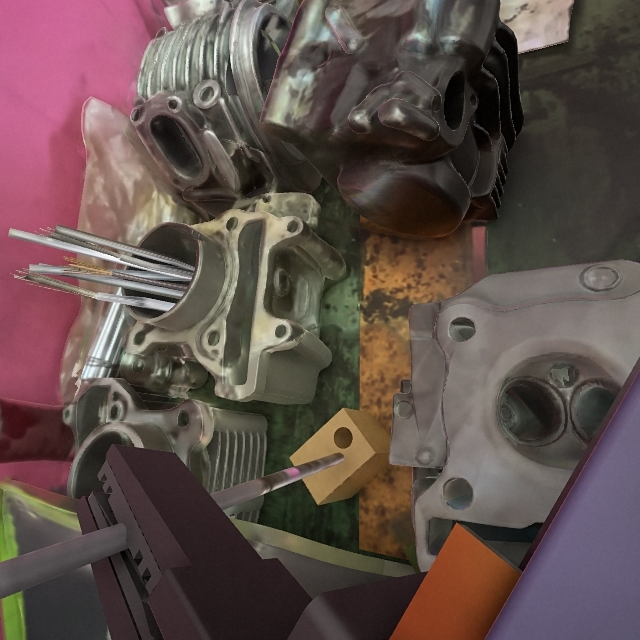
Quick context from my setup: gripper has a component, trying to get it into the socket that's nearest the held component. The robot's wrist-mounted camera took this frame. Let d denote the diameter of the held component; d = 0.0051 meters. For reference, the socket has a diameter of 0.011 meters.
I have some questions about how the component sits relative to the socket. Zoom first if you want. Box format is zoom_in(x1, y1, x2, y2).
zoom_in(280, 420, 380, 520)
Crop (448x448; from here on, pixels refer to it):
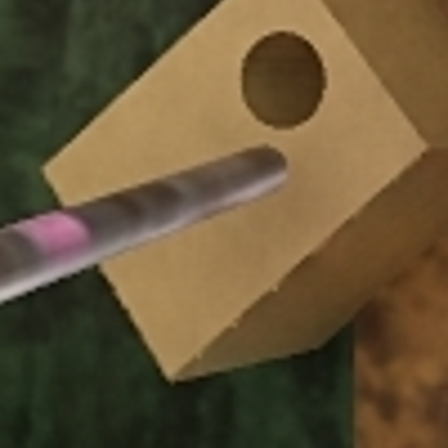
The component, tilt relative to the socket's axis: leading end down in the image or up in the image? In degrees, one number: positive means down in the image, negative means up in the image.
-5
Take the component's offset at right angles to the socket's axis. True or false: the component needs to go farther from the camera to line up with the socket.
True
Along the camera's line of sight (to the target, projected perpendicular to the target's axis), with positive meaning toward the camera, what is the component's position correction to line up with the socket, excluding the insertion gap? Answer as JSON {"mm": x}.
{"mm": -4}
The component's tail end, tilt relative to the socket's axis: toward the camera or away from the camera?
Toward
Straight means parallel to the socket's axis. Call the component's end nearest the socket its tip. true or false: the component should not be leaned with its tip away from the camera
true
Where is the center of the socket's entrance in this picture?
x=282, y=80
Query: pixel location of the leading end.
x=268, y=168
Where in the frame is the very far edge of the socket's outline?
x=239, y=80
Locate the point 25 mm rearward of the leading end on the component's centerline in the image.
x=192, y=195
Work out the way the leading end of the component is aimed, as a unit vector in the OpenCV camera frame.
[0.34, 0.19, 0.92]
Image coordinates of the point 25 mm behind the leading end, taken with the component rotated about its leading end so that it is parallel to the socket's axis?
x=158, y=172
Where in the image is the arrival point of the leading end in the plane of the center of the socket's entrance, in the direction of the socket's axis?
x=317, y=166
